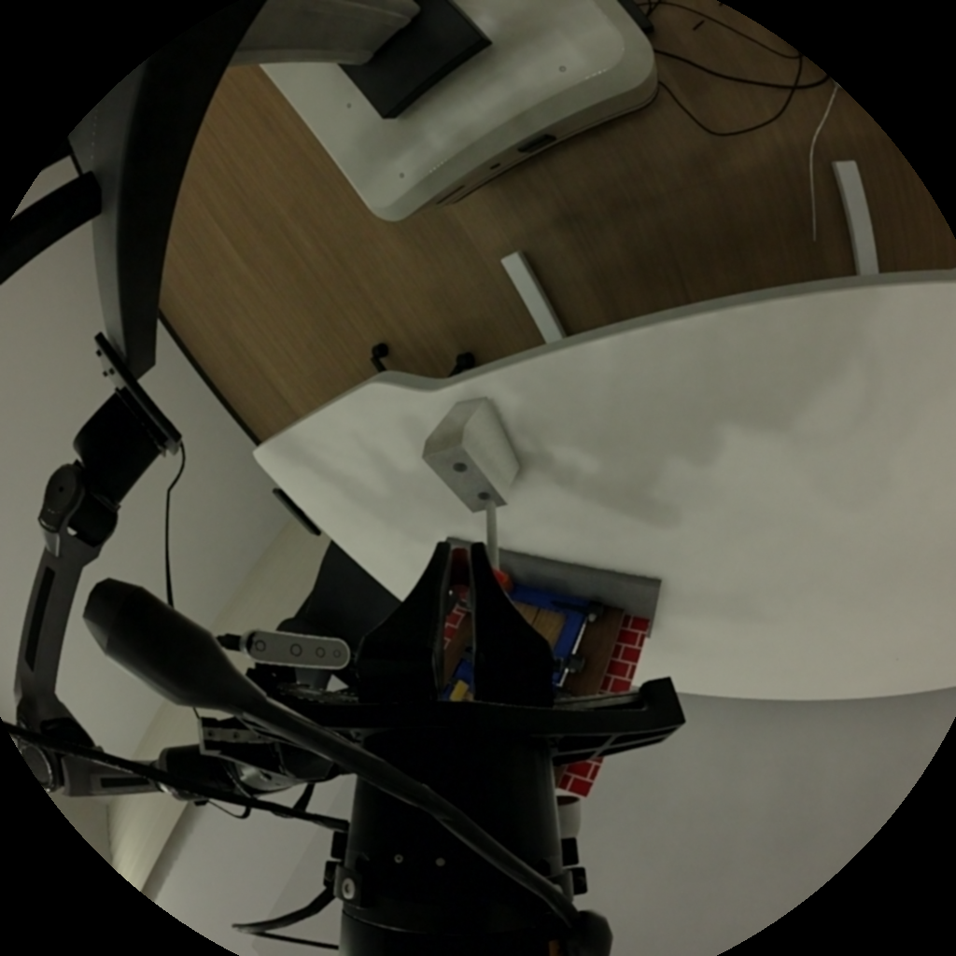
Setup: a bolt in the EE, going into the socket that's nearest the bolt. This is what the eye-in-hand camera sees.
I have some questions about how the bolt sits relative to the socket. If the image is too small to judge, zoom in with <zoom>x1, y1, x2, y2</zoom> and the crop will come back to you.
<zoom>430, 450, 530, 550</zoom>
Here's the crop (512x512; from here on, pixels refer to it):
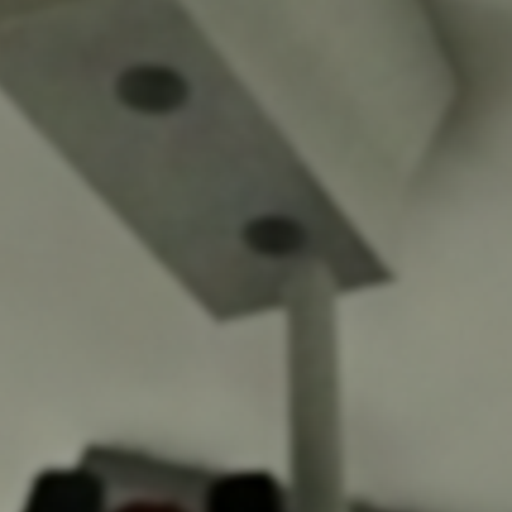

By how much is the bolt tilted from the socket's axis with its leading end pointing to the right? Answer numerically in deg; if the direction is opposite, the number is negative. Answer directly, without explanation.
-4

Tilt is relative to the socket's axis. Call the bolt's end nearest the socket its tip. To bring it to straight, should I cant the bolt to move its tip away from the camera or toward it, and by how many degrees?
Tip toward the camera, 7°

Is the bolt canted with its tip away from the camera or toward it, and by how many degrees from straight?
Tip away from the camera, 7°

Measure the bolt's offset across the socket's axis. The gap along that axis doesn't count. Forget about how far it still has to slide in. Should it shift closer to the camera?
No

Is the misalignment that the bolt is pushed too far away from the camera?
No

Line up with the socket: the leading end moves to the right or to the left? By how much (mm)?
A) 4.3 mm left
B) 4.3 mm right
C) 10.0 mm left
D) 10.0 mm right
A

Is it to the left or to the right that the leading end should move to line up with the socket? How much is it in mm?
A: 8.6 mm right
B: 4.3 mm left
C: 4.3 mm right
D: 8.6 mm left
B

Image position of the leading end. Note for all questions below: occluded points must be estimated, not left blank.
(309, 262)

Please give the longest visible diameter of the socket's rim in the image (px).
70 px

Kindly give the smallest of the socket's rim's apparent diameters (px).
40 px

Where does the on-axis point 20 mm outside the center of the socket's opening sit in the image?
(265, 378)

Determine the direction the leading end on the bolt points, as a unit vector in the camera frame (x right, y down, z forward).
[0.00, -0.70, 0.72]

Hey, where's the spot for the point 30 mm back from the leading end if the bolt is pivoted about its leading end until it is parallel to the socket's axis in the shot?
(297, 489)
